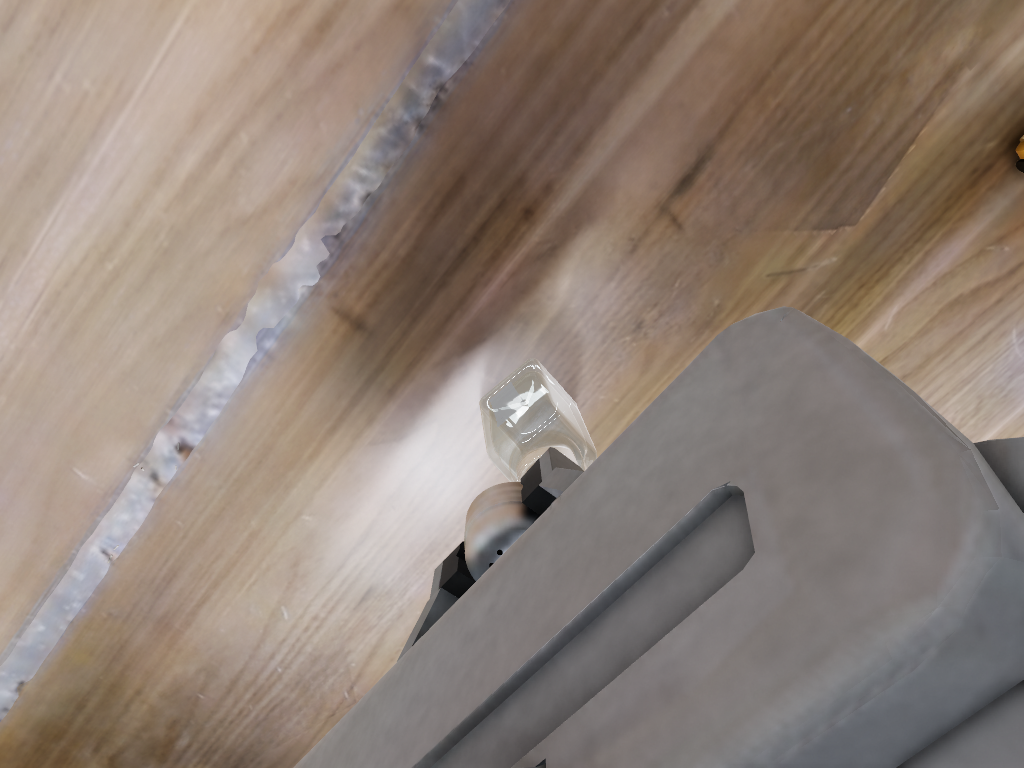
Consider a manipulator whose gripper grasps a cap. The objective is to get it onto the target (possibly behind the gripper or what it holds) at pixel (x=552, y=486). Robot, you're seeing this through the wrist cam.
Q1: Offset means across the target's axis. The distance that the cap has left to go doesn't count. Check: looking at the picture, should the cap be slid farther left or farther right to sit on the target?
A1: Farther right
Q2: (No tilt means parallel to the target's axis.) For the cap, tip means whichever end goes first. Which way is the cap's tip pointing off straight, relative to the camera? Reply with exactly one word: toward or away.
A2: toward
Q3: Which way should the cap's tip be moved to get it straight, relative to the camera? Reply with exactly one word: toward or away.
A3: away
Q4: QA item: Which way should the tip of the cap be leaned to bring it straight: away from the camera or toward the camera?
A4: The tip should be leaned 3° away from the camera.
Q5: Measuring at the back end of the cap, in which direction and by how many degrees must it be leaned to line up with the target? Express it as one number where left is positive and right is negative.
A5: -4°
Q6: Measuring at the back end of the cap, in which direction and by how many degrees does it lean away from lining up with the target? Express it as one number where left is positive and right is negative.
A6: +4°
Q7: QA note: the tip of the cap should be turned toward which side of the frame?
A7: Left
